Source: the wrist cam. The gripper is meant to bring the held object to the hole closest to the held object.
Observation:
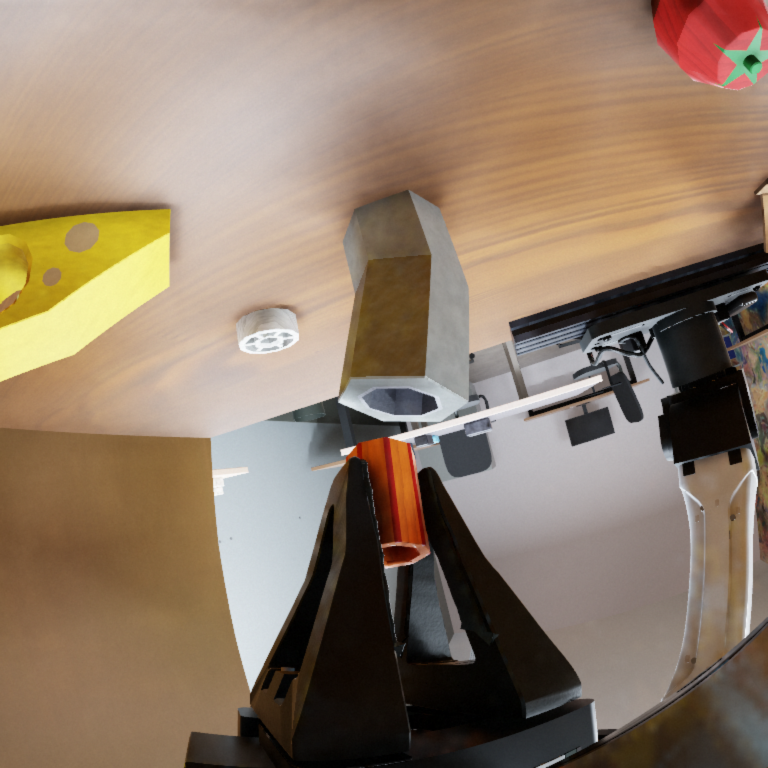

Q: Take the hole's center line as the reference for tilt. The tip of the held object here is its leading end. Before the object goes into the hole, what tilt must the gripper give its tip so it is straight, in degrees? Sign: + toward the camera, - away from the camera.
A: +21.3°
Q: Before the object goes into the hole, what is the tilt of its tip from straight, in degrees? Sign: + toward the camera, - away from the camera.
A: -21.3°
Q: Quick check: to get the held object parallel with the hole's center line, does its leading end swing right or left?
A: right
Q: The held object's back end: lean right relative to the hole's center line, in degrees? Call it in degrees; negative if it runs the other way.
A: 10.2
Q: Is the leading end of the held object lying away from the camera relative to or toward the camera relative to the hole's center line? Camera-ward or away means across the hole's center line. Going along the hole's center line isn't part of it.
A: away
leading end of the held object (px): (380, 457)
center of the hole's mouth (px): (400, 402)
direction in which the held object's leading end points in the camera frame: [-0.09, -0.71, 0.70]
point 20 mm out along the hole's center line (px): (394, 465)
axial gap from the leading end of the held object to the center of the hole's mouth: 15.4 mm
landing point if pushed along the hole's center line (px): (385, 412)
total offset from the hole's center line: 11.5 mm
